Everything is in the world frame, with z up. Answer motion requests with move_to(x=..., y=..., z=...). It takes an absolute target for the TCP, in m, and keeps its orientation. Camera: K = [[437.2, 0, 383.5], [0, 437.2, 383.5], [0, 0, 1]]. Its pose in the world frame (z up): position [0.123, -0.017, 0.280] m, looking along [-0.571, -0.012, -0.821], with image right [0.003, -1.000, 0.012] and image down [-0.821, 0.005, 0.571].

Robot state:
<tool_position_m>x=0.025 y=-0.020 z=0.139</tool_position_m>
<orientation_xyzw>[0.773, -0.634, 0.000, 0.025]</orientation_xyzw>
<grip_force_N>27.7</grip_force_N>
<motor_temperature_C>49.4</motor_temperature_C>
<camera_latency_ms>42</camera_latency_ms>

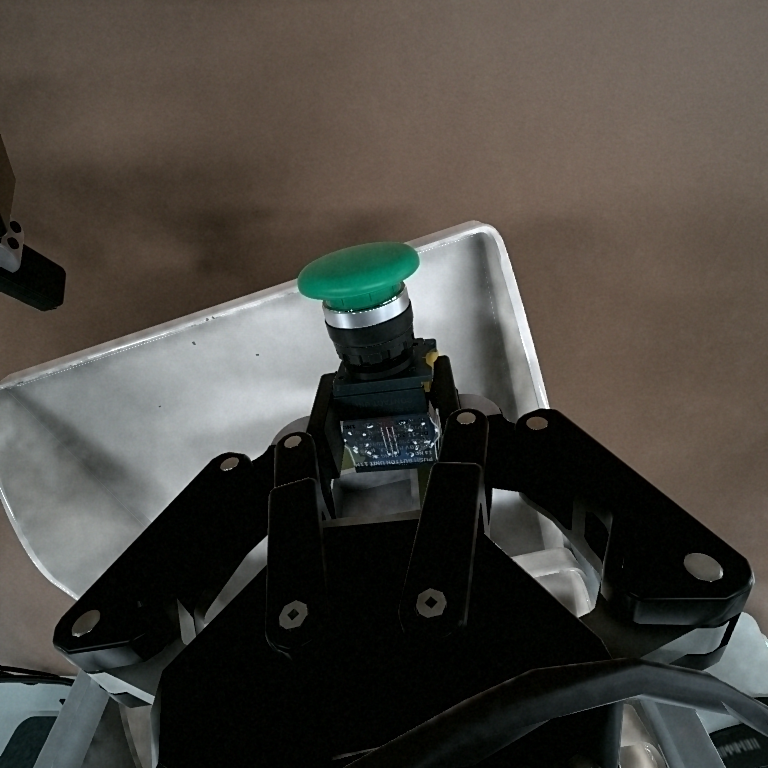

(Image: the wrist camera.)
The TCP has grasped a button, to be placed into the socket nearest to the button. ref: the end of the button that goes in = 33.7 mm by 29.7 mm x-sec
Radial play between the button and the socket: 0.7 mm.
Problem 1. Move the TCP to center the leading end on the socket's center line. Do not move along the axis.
move_to(x=0.019, y=-0.004, z=0.151)
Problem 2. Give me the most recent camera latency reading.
42 ms
